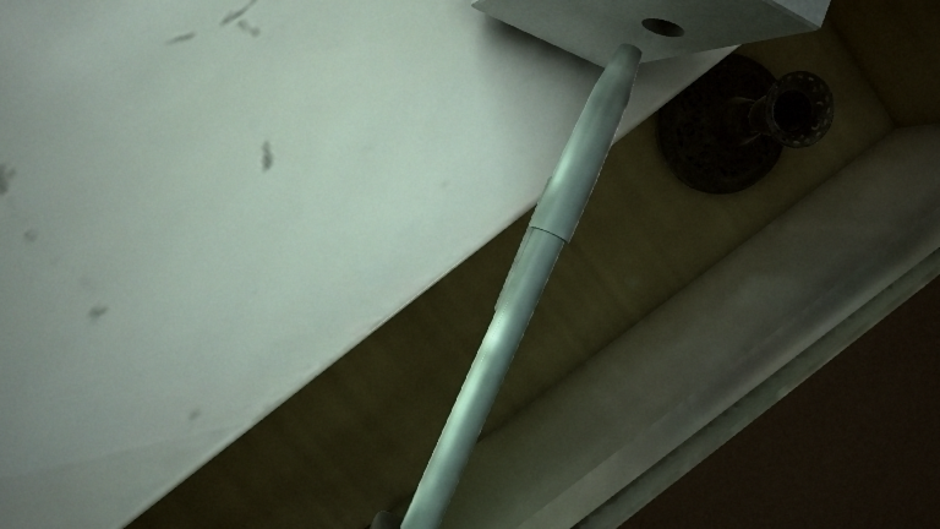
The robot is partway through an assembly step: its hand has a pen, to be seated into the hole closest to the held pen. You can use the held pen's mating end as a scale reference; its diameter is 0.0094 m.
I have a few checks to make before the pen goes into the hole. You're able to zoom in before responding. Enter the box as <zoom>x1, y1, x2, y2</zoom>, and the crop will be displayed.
<zoom>550, 0, 800, 250</zoom>
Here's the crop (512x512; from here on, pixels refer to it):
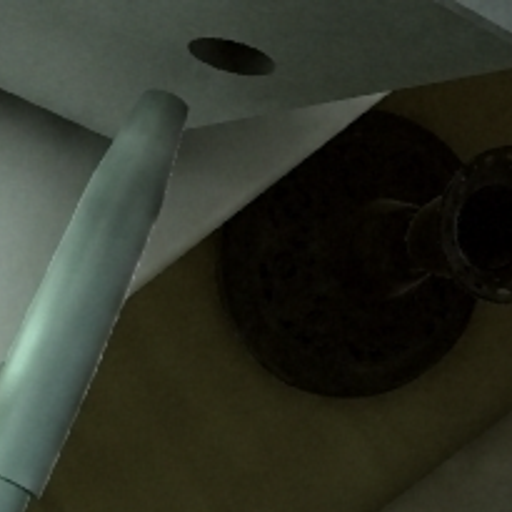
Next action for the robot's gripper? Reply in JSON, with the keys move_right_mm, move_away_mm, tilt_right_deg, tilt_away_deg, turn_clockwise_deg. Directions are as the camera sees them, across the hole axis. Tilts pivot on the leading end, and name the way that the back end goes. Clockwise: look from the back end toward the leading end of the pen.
{"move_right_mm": 5.6, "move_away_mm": -6.9, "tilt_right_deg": 5, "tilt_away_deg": 9, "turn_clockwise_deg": 0}
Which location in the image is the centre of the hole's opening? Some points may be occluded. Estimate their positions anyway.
(231, 57)
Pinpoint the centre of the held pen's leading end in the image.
(165, 102)
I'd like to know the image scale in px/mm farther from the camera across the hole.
3.0
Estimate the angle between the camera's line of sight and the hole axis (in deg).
71 deg
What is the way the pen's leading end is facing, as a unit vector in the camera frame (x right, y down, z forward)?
[0.41, -0.91, 0.08]
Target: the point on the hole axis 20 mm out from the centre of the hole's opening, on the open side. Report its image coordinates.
(174, 224)
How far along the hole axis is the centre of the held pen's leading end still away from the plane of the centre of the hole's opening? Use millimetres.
5.0 mm
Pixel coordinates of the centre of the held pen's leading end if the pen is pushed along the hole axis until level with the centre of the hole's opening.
(178, 62)
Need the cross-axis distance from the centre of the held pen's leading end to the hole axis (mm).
8.9 mm
